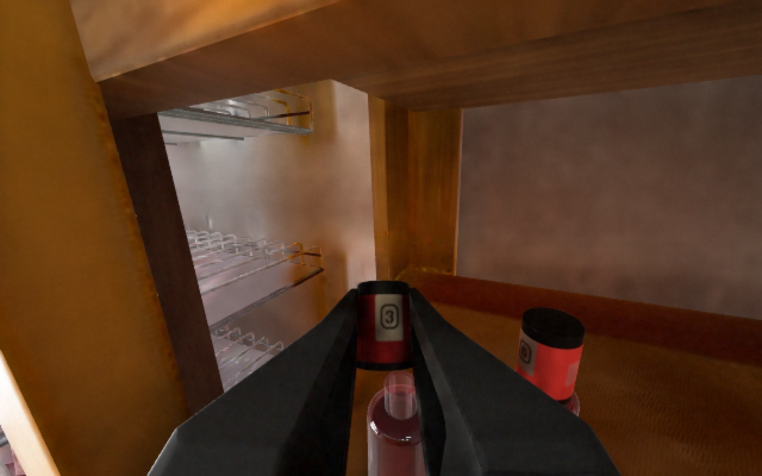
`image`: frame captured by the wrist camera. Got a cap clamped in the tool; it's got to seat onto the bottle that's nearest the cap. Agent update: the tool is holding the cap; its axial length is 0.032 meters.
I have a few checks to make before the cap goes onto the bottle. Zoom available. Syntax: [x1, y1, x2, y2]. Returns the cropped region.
[270, 200, 470, 400]
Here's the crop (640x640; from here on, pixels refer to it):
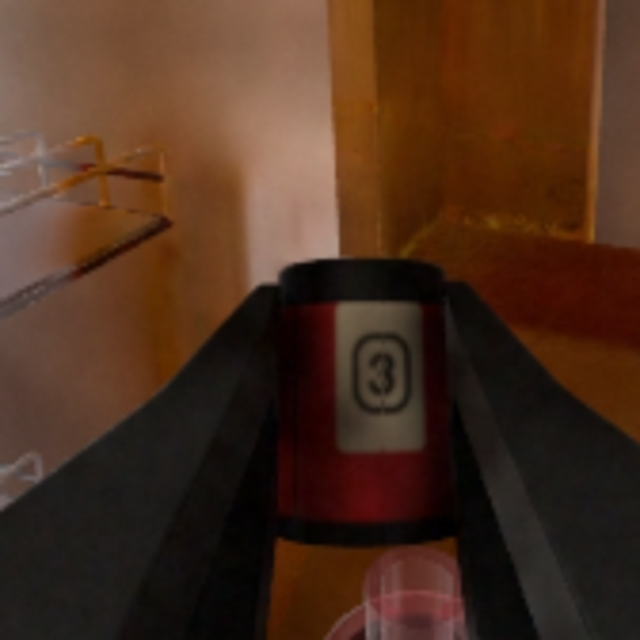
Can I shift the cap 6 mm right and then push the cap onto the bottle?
No. Tilt the cap's tail end 33° closer to the camera, pivoting on its leading end. Then make that move, and push it straight on.
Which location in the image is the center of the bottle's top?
(417, 584)
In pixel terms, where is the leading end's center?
(365, 532)
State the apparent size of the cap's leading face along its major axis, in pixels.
179 px
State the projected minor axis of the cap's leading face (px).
27 px
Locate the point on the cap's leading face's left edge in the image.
(276, 532)
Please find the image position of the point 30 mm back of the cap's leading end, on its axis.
(362, 281)
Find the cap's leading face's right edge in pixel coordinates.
(455, 531)
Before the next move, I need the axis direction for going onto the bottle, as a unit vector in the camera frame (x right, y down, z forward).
[0.03, 0.96, 0.27]
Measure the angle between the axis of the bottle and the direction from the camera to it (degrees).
47°
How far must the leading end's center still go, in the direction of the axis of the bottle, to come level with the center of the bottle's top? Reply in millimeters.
8 mm
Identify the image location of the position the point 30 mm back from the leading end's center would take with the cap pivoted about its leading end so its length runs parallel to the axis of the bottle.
(358, 308)
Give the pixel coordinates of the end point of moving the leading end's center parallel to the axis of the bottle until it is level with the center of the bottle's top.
(367, 587)
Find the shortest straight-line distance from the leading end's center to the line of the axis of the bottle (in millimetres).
6 mm
